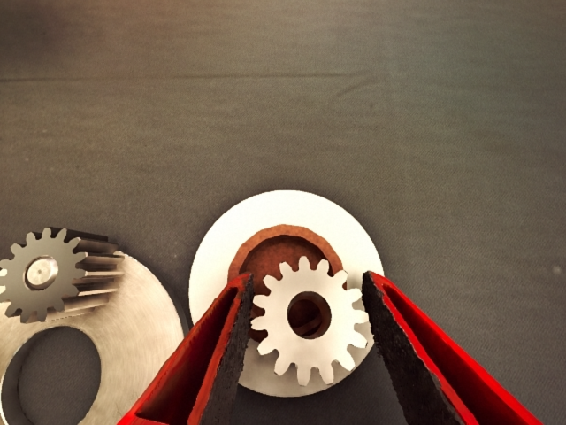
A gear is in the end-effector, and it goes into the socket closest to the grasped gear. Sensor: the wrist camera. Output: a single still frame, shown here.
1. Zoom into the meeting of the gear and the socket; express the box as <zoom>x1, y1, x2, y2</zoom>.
<zoom>120, 115, 430, 425</zoom>
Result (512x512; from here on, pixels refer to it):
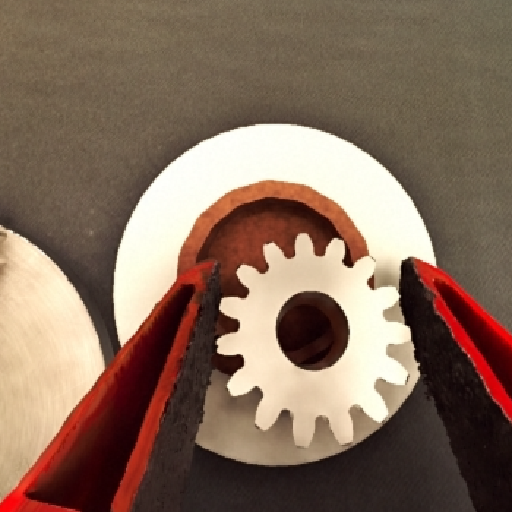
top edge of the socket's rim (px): [273, 197]
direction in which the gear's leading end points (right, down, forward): [0.03, 0.45, 0.89]
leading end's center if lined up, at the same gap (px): [273, 278]
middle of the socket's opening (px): [274, 277]
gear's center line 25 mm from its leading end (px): [312, 329]
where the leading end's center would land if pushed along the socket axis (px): [304, 330]
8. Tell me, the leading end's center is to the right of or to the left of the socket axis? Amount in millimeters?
right, 8.6 mm
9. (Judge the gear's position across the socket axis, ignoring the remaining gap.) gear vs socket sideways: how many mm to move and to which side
8.6 mm, left
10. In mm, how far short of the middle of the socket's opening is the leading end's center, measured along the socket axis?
Hard to tell from nearly end-on: probably 0 to 9 mm. A side view would help.
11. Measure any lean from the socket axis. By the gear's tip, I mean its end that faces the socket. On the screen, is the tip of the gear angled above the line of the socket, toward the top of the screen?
No
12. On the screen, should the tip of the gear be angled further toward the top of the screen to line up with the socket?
Yes
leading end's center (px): [305, 333]
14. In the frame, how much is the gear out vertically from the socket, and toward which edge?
14.4 mm, toward the bottom edge
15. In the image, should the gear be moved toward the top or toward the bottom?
Top
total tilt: 12.6°
